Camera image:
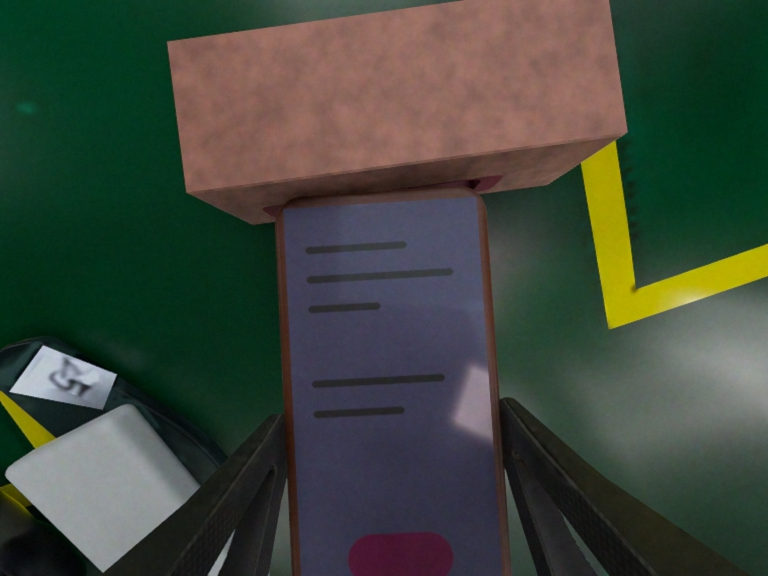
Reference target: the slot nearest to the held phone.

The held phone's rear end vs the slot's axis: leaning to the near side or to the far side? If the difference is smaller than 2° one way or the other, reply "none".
none
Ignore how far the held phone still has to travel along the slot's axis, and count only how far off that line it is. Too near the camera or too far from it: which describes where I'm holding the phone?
Too near the camera.
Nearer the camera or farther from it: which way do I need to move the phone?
Farther from it.
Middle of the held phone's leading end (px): (378, 193)
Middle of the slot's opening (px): (382, 198)
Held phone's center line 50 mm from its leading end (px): (387, 333)
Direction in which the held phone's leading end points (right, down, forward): [-0.06, -1.00, 0.03]
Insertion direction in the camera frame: [-0.13, -0.99, 0.01]
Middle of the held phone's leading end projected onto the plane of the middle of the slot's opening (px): (377, 185)
